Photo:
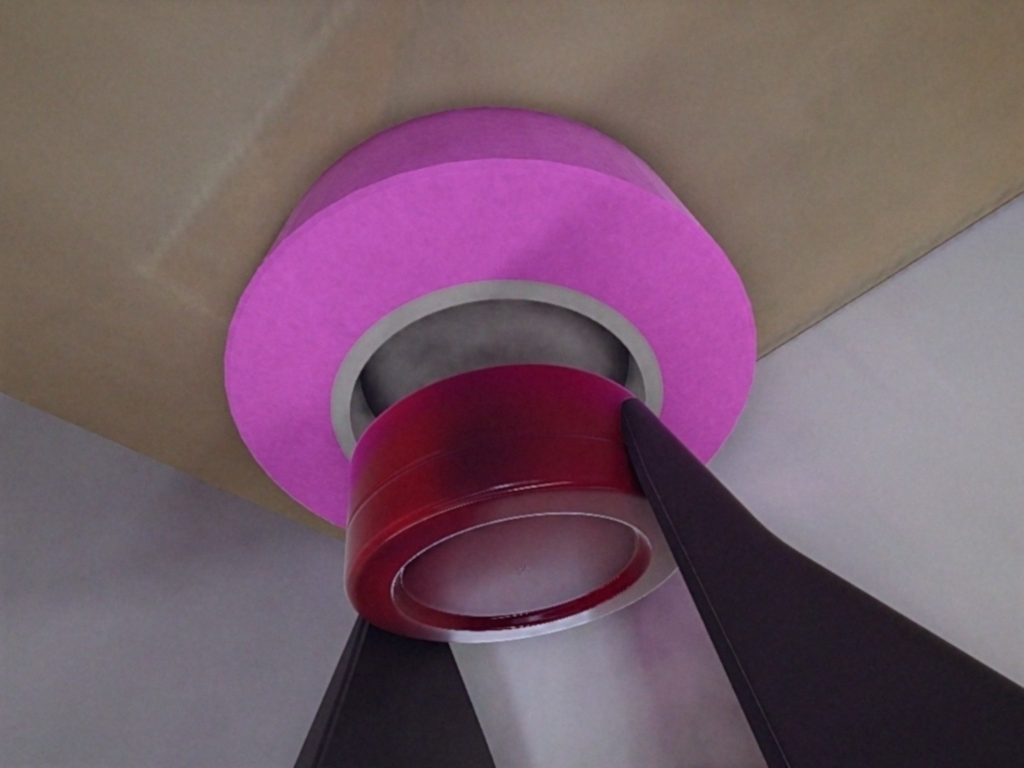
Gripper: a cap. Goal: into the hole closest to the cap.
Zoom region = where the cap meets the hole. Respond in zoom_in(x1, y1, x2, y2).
zoom_in(170, 90, 730, 650)
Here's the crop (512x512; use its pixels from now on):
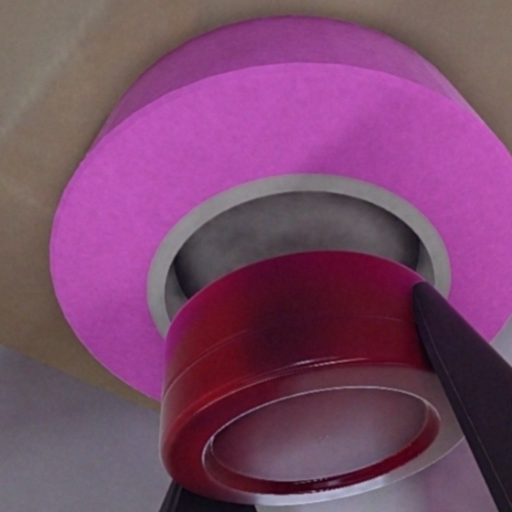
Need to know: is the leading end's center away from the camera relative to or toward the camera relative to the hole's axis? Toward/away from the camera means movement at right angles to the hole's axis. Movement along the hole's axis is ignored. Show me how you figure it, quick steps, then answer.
Leading end at [307, 348], hole at [302, 305]
Gap along the axis ≈ 7.8 mm
Pushed straight in, it lands at [304, 313]
Its miss has a component of 8.2 px away from the camera
Scale that way ≈ 3.97 px/mm
Offset = 8.2 / 3.97 = 2.1 mm
Answer: away
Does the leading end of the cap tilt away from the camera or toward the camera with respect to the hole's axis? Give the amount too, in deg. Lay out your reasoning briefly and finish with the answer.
If it were straight, the cap would be seen about 51° from end-on
It's seen about 56° from end-on
Its back end leans 56 - 51 = 5° away from the camera, so its leading end points toward the camera
Answer: toward, 5°
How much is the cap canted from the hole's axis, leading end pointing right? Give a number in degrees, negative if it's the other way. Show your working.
Leading end at [307, 348]
10 mm back along its center line: [316, 404]
If it were straight, that would be at [312, 402]
The difference has a component of 4.1 px right
At about 6.77 px/mm, that's 4.1 / 6.77 = 0.6 mm
Its back end leans asin(0.6 / 10) = 3° that way, so its leading end points left
Answer: -3
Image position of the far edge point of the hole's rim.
[309, 383]
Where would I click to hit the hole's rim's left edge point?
[168, 318]
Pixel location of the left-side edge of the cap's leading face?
[169, 369]
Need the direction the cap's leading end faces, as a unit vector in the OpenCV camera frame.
[-0.15, -0.71, 0.69]
